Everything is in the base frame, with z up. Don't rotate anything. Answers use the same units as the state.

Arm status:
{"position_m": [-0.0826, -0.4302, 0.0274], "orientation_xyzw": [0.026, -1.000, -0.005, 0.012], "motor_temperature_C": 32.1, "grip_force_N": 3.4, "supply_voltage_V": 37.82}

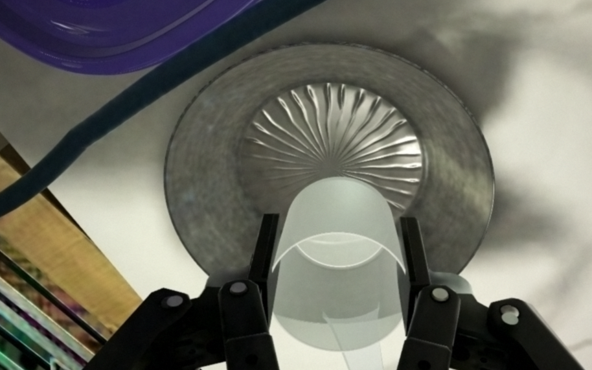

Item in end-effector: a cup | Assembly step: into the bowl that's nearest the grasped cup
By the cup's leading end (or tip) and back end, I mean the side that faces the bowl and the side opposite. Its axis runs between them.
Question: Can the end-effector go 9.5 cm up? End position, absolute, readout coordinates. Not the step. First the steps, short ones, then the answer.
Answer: Now at [-0.0826, -0.4302, 0.0274]
Move by [0.0000, 0.0000, 0.0950]
x: -0.0826 + 0.0000 = -0.0826
y: -0.4302 + 0.0000 = -0.4302
z: 0.0274 + 0.0950 = 0.1224
=> [-0.0826, -0.4302, 0.1224]
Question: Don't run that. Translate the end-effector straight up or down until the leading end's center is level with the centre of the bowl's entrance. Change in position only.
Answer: [0.0000, 0.0000, -0.0052]
